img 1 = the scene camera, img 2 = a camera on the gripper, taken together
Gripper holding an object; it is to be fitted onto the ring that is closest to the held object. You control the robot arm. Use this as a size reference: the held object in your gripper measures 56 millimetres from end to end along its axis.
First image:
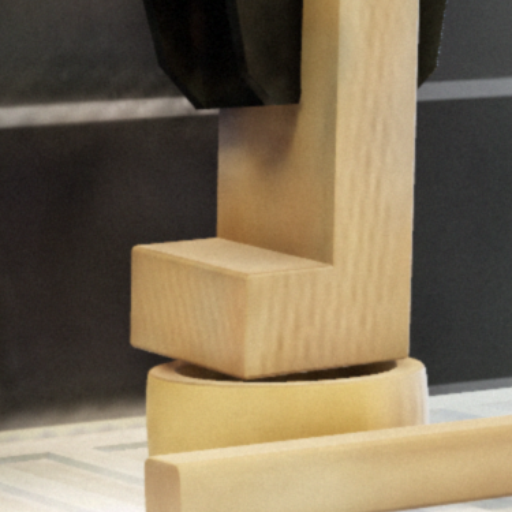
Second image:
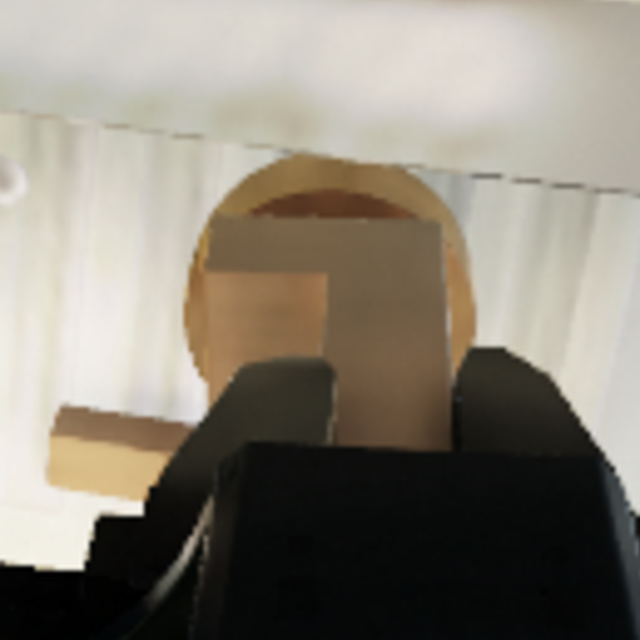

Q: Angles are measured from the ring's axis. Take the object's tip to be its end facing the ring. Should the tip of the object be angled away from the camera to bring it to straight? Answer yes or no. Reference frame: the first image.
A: no
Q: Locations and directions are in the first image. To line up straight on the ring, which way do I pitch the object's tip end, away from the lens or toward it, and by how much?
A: Toward the lens, 4°
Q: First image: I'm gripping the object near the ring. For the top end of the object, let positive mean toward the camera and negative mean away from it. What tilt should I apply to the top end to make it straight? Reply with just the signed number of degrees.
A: -4
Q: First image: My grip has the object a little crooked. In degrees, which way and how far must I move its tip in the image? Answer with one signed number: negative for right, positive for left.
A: -3°
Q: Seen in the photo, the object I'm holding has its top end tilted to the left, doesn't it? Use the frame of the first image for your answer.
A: No
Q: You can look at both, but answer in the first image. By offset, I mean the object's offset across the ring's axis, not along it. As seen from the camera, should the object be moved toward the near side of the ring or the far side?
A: near
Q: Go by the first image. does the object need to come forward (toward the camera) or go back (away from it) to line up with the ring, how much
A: forward, 3 mm
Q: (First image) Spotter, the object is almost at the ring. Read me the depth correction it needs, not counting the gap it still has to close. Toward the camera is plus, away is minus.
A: +3 mm
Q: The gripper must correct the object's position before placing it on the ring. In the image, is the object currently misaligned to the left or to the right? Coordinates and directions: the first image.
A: To the left
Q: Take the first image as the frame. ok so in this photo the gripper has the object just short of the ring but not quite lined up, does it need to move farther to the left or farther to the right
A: farther to the right
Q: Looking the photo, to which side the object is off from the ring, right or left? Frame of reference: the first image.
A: Left
